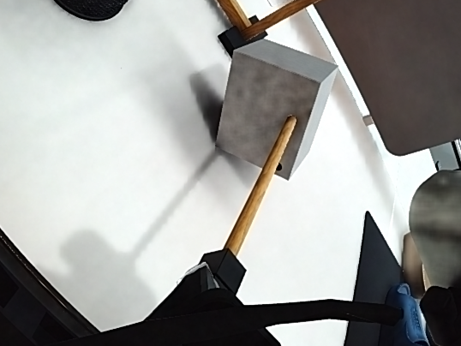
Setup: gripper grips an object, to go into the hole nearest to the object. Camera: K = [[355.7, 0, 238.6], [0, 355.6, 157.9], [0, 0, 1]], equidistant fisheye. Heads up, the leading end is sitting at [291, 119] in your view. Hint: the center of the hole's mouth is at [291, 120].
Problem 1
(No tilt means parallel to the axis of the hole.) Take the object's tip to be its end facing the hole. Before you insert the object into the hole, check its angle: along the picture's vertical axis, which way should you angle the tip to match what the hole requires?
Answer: Down
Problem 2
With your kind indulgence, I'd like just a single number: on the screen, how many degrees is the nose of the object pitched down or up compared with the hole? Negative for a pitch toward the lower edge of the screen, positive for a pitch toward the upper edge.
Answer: +4°
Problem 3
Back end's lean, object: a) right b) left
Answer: a
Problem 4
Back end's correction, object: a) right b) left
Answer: b
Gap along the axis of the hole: 1.7 mm
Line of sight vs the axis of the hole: 29 deg
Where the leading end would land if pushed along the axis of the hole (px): [292, 118]
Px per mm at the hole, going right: 1.2
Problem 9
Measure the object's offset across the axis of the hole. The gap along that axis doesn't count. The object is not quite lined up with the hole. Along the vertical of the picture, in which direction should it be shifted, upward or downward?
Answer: Downward
